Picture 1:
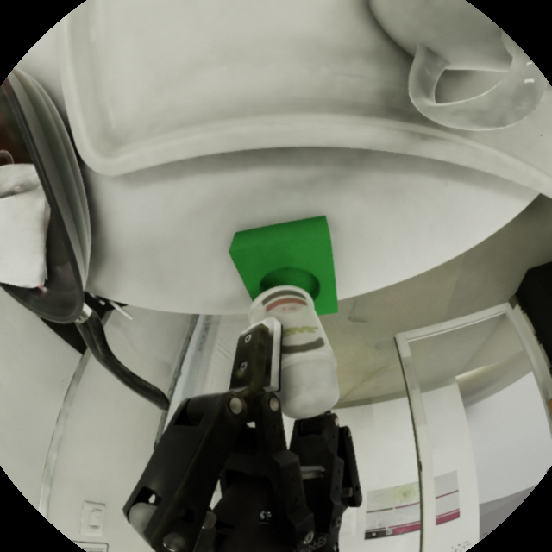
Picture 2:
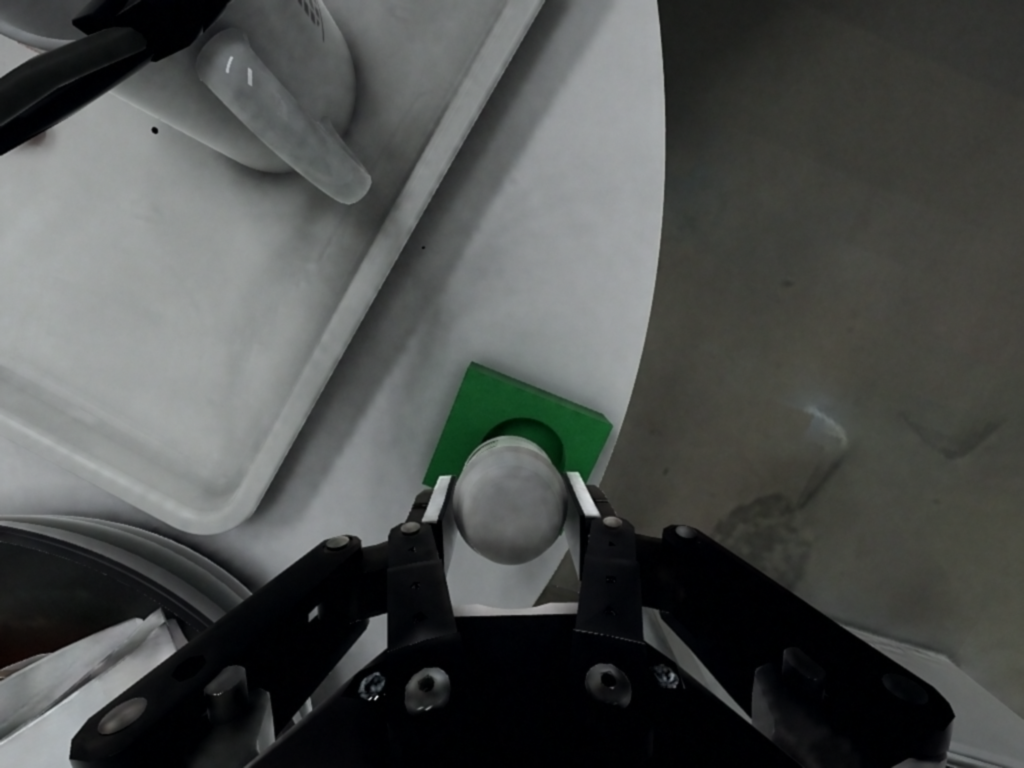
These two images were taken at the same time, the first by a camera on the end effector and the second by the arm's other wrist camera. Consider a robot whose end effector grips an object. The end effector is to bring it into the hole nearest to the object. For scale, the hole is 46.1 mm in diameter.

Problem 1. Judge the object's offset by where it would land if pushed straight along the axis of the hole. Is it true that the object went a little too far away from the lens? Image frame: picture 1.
No
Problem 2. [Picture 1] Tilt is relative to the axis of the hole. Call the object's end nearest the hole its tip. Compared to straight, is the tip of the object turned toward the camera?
No
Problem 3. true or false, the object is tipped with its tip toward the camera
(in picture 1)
false
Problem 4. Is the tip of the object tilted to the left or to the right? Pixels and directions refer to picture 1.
The tip is tilted to the left.
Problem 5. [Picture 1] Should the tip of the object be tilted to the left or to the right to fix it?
The tip should be tilted to the right.
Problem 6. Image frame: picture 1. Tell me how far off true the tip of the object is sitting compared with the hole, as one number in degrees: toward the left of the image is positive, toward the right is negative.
14°
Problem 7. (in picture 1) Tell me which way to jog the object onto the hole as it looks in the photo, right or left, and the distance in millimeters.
Right, 5 millimeters
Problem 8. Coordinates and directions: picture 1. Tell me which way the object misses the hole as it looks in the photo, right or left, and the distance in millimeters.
Left, 5 millimeters
